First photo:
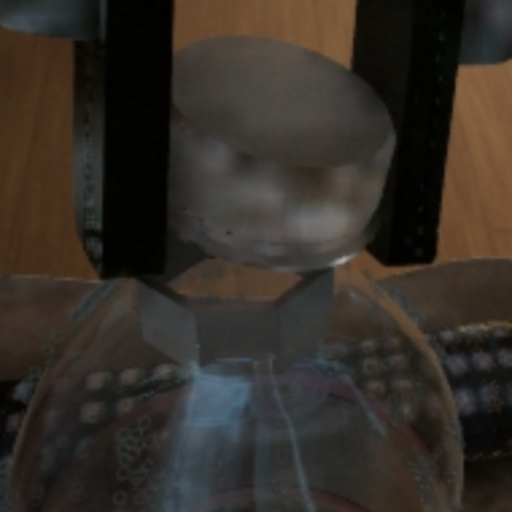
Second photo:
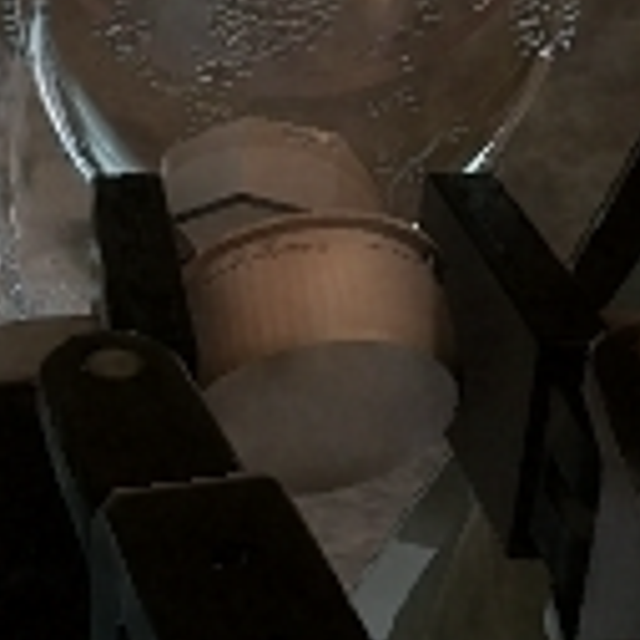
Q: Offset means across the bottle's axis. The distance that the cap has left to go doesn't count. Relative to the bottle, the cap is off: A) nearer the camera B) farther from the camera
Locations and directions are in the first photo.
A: B
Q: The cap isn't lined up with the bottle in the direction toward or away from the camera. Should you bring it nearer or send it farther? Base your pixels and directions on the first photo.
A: Nearer
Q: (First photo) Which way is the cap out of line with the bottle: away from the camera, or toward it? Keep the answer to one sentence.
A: It is out of line away from the camera.
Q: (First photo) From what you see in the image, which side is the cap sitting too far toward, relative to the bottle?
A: The right
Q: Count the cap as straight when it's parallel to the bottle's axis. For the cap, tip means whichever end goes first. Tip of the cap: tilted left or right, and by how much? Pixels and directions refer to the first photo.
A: Left by 15°
